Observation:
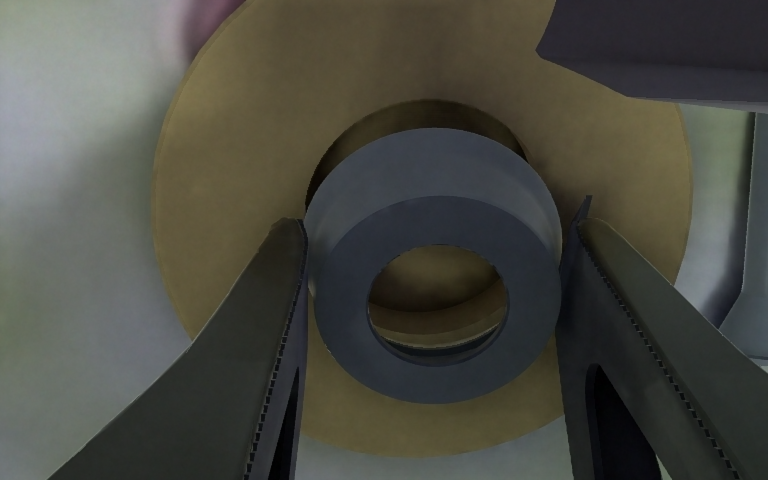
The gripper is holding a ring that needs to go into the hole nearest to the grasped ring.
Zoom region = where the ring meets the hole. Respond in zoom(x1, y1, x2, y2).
zoom(230, 0, 640, 410)
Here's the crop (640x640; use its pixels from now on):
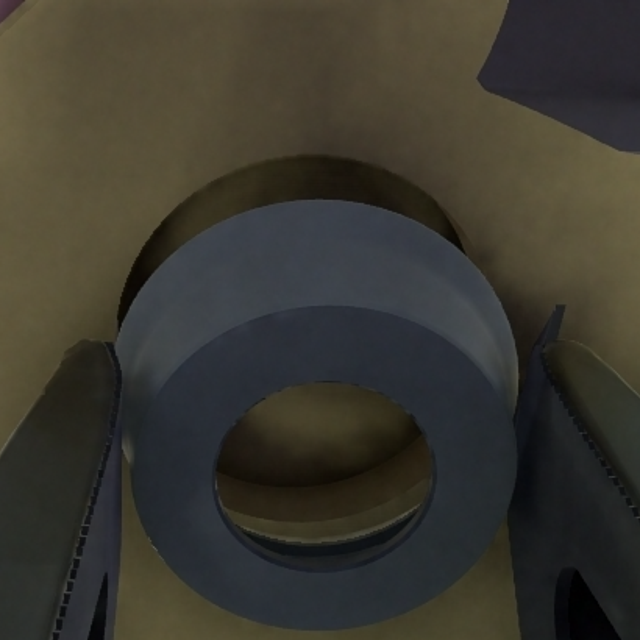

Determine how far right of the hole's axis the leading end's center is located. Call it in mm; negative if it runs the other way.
-0.7

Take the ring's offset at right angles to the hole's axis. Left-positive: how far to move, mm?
-0.7 mm

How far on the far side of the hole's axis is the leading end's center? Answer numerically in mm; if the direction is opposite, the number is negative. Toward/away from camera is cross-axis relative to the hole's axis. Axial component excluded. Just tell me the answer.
0.3

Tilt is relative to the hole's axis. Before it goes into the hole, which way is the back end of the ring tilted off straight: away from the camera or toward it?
The back end is tilted 8° away from the camera.

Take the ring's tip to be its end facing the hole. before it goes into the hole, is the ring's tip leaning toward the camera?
yes

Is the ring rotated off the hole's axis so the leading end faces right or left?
right

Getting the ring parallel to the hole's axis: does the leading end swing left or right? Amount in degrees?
left, 6 degrees

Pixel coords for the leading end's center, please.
(313, 389)

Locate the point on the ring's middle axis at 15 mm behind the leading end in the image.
(324, 478)

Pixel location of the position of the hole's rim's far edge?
(364, 511)

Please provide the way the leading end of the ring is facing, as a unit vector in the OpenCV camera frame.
[-0.01, -0.46, 0.89]

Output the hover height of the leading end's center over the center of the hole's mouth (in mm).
11.7 mm

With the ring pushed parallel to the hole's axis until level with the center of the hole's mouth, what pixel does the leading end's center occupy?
(300, 352)
